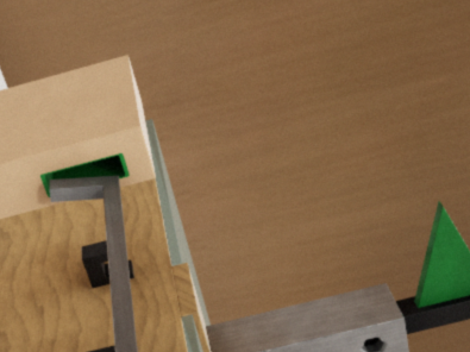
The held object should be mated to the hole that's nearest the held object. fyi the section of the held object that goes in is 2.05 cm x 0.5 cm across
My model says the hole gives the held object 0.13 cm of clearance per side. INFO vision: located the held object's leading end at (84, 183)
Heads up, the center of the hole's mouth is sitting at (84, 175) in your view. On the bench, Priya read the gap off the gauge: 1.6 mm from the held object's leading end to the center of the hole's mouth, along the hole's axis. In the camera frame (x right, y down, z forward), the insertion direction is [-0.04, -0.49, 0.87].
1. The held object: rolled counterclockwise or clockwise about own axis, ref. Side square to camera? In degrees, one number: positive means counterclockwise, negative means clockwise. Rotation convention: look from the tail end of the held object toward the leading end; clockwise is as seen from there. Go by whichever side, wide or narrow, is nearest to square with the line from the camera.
1
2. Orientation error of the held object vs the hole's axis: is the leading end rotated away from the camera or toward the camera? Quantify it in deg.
3° toward
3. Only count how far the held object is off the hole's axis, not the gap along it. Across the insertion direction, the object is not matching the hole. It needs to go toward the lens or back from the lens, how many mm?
Toward the lens, 2 mm.
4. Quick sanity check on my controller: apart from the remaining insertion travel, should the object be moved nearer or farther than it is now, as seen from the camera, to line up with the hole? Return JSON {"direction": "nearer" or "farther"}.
{"direction": "nearer"}
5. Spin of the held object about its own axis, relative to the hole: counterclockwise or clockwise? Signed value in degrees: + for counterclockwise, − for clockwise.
-13
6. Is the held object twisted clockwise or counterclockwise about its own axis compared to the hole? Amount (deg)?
13° clockwise
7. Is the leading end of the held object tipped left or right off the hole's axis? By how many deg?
0°
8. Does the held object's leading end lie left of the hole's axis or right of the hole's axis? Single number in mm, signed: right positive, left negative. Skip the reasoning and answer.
0
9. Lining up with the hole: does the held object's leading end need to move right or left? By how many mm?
0 mm
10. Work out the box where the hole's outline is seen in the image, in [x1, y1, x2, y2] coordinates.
[43, 154, 125, 195]
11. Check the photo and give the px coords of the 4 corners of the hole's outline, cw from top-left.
(43, 174), (119, 154), (125, 176), (51, 195)
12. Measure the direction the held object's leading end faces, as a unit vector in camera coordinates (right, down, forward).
[-0.04, -0.54, 0.84]
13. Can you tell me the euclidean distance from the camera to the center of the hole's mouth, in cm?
26.3 cm
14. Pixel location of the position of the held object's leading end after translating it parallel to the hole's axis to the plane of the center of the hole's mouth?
(84, 181)
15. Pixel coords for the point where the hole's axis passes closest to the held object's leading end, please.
(85, 178)
